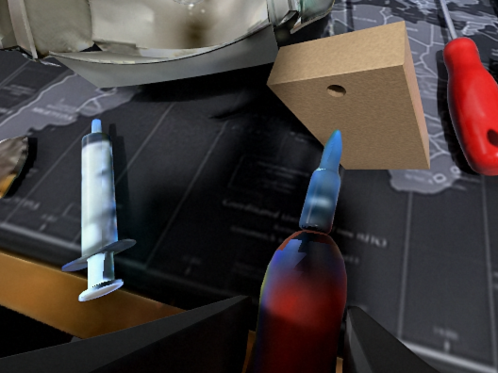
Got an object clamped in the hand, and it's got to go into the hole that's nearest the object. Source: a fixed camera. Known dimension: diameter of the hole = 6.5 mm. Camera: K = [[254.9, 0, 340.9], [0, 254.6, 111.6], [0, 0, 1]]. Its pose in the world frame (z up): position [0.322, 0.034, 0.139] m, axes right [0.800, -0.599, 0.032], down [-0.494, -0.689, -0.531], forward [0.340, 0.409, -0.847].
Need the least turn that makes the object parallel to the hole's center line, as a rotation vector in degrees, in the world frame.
[0, 0, 0]
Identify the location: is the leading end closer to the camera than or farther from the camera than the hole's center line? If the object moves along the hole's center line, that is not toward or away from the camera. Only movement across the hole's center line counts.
Farther
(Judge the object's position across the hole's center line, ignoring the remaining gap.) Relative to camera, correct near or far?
Near
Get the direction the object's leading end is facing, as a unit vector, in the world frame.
[0.71, 0.71, 0.00]
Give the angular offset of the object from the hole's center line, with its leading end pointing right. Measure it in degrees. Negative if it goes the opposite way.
0.4
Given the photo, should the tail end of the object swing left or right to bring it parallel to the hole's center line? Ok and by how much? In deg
0.4 deg right
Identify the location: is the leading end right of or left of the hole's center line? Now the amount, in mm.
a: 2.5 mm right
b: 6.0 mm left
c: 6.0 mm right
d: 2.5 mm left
a
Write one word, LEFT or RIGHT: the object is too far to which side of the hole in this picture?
RIGHT
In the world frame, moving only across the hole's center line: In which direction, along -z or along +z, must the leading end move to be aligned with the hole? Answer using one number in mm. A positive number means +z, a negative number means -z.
3.8
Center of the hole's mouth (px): (336, 90)
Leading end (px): (337, 130)
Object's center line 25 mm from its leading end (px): (322, 214)
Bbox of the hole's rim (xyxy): [326, 84, 346, 96]
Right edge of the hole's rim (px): (346, 92)
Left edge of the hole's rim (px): (326, 89)
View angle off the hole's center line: 53.5 deg
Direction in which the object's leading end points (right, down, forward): [0.15, -0.84, 0.53]
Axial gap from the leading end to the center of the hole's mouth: 12.1 mm
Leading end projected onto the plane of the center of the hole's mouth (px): (342, 98)
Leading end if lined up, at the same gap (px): (330, 123)
